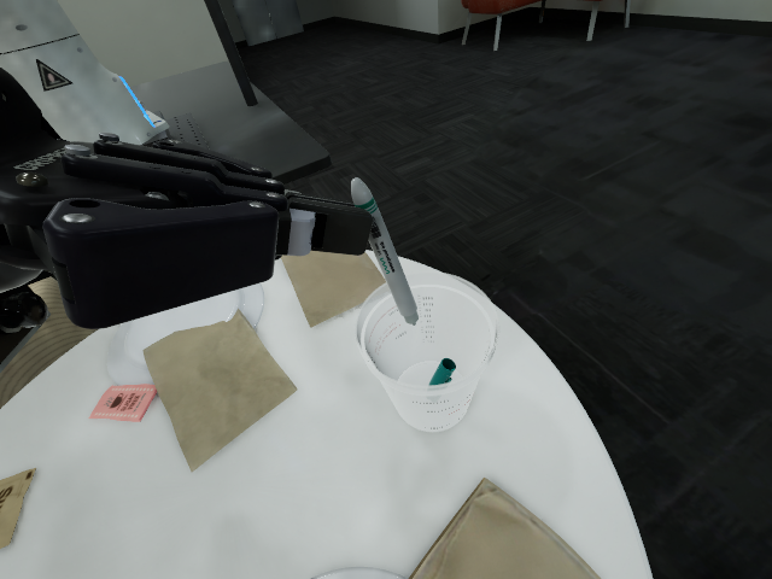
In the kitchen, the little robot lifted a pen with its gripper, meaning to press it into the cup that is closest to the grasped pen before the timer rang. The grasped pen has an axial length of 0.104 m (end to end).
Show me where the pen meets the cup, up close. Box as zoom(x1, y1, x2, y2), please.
zoom(250, 220, 570, 540)
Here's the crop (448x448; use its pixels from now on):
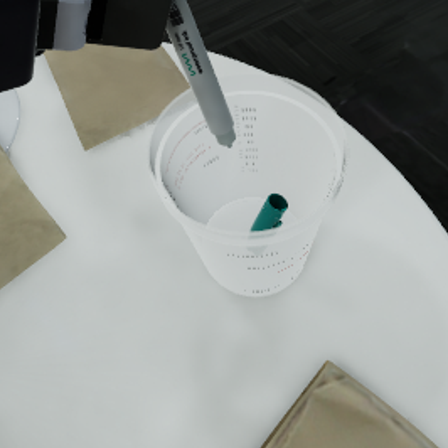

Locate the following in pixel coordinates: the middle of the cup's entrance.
(244, 141)

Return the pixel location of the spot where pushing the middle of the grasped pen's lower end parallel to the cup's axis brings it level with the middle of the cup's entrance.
(230, 147)

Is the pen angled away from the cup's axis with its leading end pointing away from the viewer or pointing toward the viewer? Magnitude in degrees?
Toward, 5°

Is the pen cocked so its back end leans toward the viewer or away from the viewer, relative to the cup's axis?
Away

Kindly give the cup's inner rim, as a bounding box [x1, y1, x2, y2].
[149, 74, 345, 231]

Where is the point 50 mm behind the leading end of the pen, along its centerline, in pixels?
(197, 67)

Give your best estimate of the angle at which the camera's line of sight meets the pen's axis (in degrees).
43°

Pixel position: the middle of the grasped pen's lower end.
(230, 147)

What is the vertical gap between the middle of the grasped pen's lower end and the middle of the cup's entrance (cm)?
0.05 cm

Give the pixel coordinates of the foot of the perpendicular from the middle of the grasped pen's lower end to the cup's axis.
(244, 140)

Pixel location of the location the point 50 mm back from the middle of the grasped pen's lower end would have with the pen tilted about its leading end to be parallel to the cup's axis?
(220, 70)

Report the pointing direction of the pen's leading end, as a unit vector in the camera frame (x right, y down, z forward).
[0.32, 0.70, 0.64]

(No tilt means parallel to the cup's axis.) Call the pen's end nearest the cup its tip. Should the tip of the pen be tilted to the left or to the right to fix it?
The tip should be tilted to the left.

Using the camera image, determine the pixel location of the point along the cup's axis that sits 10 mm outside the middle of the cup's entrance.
(243, 128)

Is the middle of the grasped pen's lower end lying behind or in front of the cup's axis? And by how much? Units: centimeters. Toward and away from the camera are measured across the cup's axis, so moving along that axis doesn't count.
In front, 0.30 cm

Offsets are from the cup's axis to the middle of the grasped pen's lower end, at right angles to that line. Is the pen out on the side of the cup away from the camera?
No

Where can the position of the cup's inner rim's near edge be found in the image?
(254, 231)
